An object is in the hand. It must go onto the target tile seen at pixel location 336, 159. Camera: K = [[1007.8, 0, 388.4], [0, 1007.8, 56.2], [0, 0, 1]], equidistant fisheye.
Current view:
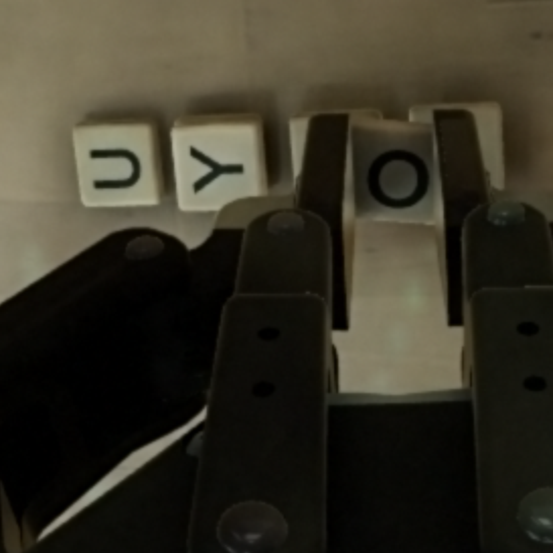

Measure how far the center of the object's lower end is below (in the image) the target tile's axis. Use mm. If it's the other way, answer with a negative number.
-4.5
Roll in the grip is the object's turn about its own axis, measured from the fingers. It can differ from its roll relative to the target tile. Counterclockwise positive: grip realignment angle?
+5.6°
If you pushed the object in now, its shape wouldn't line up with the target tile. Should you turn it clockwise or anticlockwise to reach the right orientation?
Turn it anticlockwise.
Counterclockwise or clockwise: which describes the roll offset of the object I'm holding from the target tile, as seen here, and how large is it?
Clockwise, 8.3°.
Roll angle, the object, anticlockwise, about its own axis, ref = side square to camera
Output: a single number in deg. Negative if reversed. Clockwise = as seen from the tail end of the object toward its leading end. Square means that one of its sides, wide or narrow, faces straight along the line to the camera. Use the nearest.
-1.5
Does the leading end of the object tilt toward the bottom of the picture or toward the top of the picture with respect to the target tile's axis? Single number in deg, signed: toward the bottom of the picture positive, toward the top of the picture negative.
-13.5
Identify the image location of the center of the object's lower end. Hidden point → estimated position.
(397, 166)
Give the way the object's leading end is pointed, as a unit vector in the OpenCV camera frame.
[0.03, -0.37, 0.93]
